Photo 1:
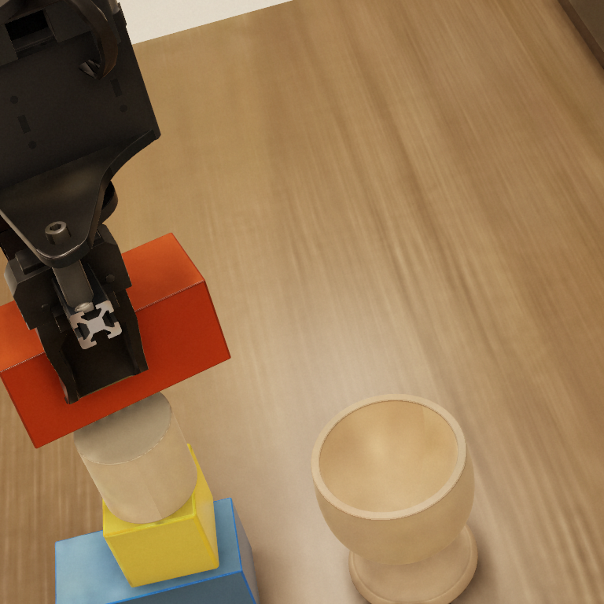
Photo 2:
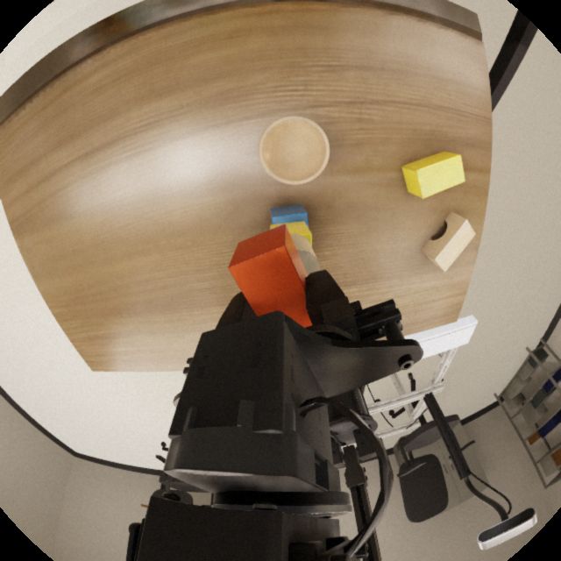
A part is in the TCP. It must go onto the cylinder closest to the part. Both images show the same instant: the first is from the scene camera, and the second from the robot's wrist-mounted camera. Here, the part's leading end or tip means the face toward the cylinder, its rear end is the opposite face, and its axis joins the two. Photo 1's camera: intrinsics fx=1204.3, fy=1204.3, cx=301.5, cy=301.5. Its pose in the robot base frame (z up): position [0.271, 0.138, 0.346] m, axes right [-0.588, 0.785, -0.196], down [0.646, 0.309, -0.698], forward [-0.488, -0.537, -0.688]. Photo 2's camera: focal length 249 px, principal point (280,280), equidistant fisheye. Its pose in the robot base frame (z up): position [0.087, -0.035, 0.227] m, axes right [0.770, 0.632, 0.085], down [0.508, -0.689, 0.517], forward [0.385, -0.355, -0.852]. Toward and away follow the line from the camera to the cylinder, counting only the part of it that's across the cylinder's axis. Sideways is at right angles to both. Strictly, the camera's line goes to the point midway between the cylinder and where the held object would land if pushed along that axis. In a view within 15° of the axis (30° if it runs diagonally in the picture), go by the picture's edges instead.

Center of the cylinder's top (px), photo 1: (121,422)
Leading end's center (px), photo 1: (120,374)
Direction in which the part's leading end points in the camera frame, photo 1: [0.21, 0.76, 0.62]
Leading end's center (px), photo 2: (282,276)
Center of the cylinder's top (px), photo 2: (297,271)
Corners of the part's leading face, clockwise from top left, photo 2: (237,242), (285,223), (320,305), (279,319)
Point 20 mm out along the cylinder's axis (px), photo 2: (302,288)
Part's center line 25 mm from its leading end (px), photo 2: (282,301)
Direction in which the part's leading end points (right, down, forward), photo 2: [0.01, -0.53, 0.85]
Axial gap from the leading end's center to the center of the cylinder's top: 9.0 mm
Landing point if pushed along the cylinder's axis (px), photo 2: (280,269)
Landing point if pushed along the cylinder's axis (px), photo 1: (129,394)
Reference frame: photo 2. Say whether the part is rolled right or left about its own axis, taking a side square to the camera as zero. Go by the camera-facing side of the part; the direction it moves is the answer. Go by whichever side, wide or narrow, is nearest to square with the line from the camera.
Left
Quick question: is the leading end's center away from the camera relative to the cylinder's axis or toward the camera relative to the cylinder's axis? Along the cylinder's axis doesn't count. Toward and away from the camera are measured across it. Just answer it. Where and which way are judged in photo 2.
Toward
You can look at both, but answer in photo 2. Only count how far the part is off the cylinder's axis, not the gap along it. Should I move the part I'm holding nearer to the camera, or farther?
I should move it farther.
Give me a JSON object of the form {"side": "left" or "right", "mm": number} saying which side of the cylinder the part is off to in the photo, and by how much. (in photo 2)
{"side": "left", "mm": 9.9}
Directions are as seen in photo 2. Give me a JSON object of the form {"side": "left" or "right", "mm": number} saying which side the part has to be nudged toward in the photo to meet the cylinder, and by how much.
{"side": "right", "mm": 9.9}
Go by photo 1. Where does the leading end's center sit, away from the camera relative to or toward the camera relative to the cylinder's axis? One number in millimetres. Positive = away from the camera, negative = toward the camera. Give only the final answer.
+9.2
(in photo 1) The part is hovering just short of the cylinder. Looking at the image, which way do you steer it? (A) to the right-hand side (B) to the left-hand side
B
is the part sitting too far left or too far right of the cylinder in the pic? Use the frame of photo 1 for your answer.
too far right
